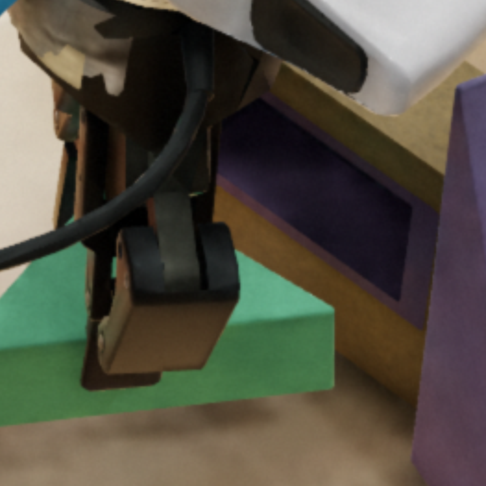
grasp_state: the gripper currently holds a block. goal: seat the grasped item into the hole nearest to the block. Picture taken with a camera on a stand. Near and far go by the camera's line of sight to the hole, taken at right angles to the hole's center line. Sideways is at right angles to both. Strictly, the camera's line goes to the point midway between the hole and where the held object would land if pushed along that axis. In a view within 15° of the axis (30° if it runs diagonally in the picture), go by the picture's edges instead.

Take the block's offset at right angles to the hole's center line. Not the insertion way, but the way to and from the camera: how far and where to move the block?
4 mm closer to the camera
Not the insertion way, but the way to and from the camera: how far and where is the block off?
4 mm too far from the camera
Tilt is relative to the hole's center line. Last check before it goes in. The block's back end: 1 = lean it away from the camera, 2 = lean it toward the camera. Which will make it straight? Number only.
2
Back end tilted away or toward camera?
away
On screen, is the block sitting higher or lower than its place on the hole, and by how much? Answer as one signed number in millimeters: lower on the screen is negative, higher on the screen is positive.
-8 mm
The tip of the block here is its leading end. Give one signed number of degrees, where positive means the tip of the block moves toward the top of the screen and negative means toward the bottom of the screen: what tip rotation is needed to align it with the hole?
-9
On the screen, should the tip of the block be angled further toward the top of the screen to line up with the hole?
No
